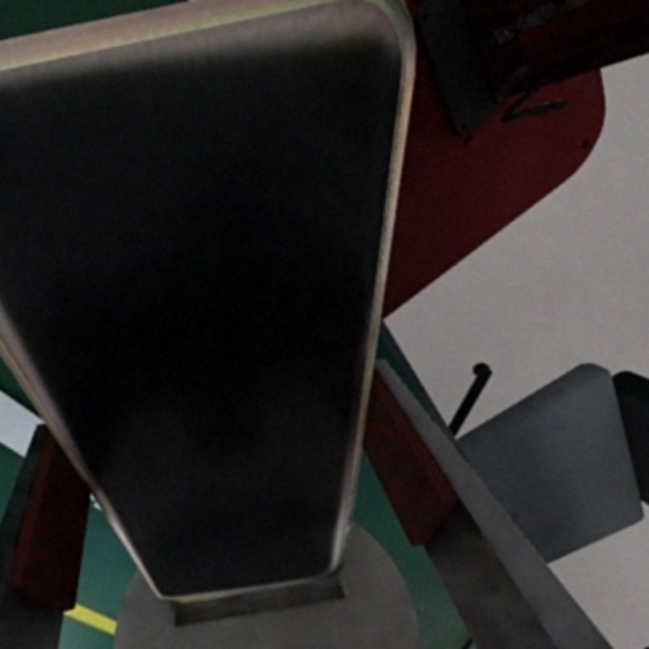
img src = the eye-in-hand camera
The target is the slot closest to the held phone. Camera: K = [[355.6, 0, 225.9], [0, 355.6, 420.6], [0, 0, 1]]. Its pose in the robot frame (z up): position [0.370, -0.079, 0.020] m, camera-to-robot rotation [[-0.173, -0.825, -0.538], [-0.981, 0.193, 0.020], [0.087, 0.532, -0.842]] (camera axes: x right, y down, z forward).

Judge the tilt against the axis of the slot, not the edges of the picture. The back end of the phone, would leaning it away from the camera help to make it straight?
Yes
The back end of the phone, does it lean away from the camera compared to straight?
No
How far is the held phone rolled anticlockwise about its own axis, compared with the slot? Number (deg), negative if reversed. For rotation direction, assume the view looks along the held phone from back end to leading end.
0
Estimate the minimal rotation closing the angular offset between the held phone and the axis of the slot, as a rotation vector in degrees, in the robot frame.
[0, 8, 1]
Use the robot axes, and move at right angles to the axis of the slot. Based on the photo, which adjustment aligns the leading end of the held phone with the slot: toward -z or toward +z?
+z
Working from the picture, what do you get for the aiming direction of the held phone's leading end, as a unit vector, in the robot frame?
[-0.99, 0.01, -0.14]
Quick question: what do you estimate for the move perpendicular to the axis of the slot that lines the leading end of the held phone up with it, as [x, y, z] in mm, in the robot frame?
[0.0, -0.4, 1.5]
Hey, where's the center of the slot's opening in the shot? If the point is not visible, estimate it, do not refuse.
(256, 599)
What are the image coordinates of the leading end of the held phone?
(252, 582)
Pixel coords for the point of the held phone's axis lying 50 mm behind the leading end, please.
(238, 522)
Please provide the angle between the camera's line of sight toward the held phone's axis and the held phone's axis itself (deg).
25°
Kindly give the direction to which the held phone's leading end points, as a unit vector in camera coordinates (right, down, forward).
[0.15, 0.75, 0.65]
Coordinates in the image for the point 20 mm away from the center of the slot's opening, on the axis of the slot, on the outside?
(250, 574)
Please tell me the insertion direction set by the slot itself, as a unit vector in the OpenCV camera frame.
[0.17, 0.82, 0.54]
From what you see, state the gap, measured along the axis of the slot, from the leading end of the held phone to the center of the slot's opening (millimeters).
12.0 mm
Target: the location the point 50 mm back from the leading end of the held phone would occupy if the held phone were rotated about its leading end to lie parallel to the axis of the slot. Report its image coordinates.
(234, 508)
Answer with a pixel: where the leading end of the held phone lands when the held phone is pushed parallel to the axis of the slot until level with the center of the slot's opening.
(255, 596)
